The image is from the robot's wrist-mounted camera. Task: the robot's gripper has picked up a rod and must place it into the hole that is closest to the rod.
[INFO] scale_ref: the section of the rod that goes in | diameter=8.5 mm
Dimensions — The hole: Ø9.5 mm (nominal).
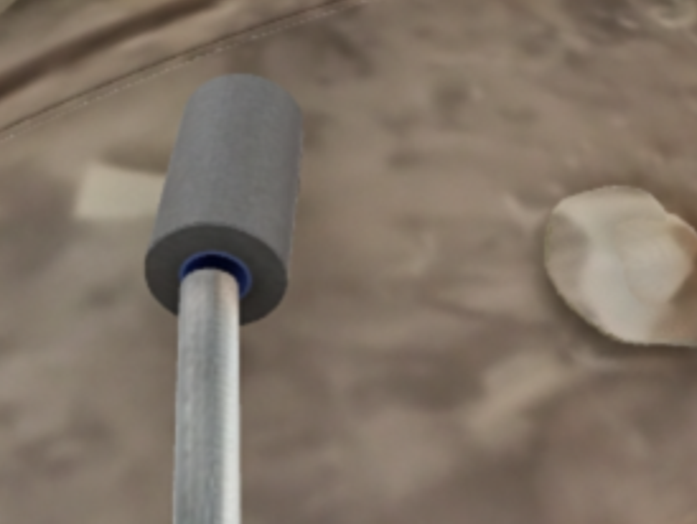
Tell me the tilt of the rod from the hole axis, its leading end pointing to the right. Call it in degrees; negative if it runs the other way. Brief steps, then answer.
Leading end at [209, 284]
30 mm back along its center line: [206, 455]
If it were straight, that would be at [181, 447]
The difference has a component of 26.6 px to the right
At about 7.88 px/mm, that's 26.6 / 7.88 = 3.4 mm
Its back end leans asin(3.4 / 30) = 7° that way, so its leading end points to the left
Final answer: -7
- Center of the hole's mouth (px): [215, 278]
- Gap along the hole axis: 1.7 mm
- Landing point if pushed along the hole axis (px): [210, 276]
